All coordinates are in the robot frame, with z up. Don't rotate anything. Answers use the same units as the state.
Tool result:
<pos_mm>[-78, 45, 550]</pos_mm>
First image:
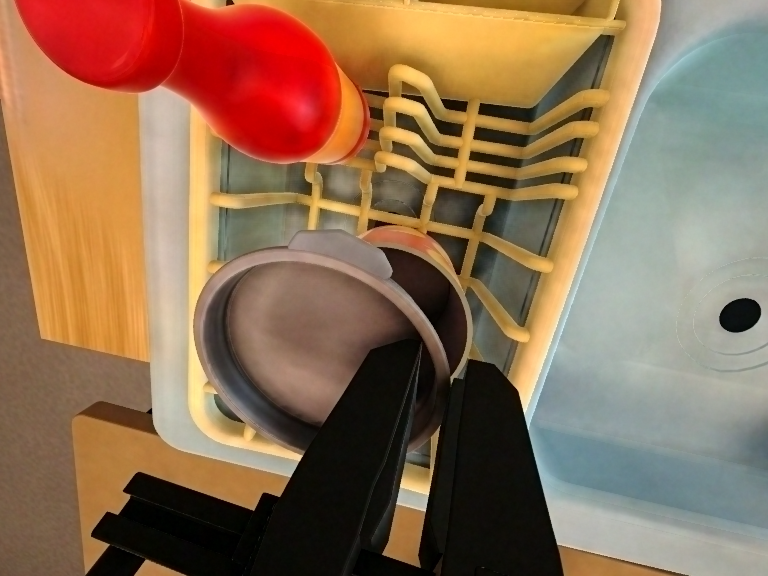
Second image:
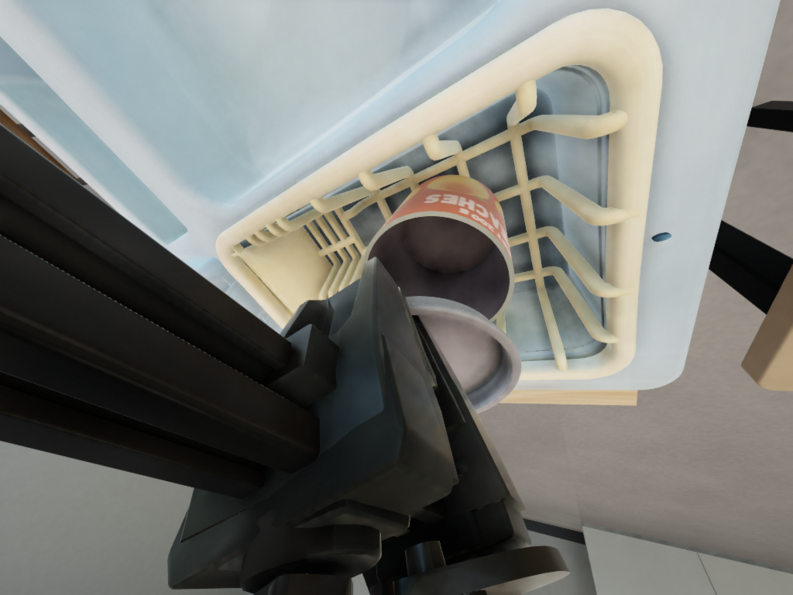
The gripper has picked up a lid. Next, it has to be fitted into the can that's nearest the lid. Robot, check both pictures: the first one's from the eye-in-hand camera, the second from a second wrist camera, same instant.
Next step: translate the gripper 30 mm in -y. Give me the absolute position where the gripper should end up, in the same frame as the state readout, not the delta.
[-78, 15, 550]
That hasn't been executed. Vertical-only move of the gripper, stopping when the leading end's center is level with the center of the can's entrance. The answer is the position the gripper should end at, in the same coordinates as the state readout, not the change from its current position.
[-78, 45, 520]
